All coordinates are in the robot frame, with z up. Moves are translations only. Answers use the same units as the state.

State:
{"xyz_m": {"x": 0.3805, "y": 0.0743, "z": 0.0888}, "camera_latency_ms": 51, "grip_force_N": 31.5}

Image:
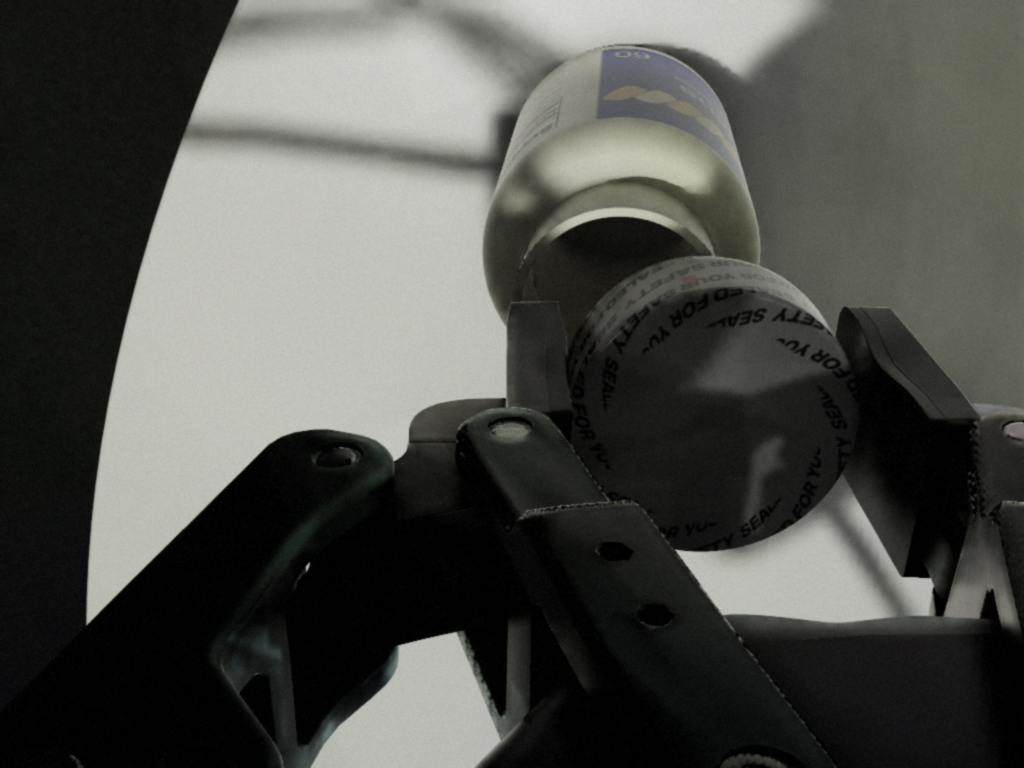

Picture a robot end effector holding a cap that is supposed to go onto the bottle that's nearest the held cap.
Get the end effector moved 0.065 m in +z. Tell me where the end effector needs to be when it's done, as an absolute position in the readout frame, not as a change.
{"x": 0.3805, "y": 0.0743, "z": 0.1538}
